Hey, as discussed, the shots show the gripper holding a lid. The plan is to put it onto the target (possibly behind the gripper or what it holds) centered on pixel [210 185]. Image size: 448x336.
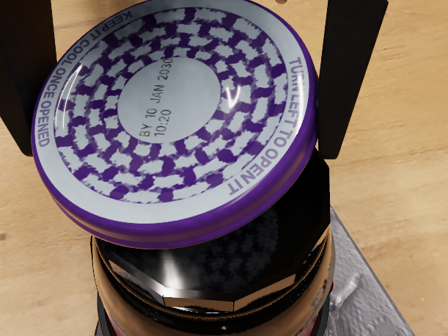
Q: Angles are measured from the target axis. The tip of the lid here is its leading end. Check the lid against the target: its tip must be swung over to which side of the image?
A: Left
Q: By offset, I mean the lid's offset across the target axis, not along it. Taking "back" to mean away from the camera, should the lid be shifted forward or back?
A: forward
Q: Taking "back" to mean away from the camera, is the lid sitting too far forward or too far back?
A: too far back
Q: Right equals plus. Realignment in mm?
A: 6.9 mm
